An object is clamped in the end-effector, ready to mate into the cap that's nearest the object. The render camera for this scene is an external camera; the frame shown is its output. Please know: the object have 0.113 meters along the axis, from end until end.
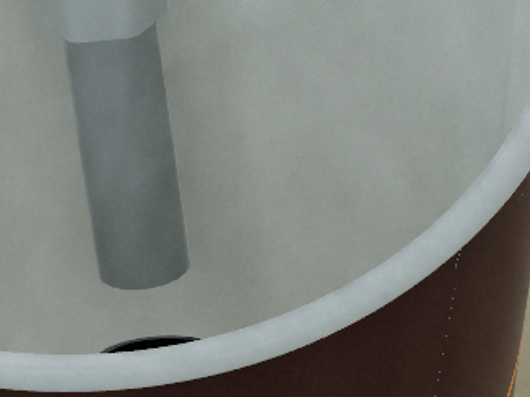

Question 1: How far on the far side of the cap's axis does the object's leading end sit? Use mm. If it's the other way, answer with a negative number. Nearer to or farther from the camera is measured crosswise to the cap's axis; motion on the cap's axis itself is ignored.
+2.0
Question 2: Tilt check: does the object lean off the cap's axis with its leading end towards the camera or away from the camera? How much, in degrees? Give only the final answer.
away, 10 degrees
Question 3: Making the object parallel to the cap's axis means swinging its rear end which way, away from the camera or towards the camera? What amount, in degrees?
away, 10 degrees
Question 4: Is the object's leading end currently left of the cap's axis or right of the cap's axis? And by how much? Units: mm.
left, 0.5 mm
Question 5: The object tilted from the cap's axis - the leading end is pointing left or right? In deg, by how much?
right, 3 degrees
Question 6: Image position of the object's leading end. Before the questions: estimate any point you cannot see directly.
(144, 267)
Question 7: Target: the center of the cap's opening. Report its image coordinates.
(156, 356)
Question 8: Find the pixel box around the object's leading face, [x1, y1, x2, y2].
[98, 244, 190, 289]
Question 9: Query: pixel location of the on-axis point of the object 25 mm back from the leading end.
(109, 33)
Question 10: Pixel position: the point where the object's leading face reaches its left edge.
(97, 273)
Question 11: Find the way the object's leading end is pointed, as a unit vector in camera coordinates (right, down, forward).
[0.16, 0.86, 0.49]
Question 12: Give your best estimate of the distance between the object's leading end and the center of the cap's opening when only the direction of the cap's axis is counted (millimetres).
8.4 mm
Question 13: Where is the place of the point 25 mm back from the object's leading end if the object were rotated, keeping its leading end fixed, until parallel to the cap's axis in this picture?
(123, 15)
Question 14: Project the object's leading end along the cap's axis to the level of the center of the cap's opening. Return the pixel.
(150, 349)
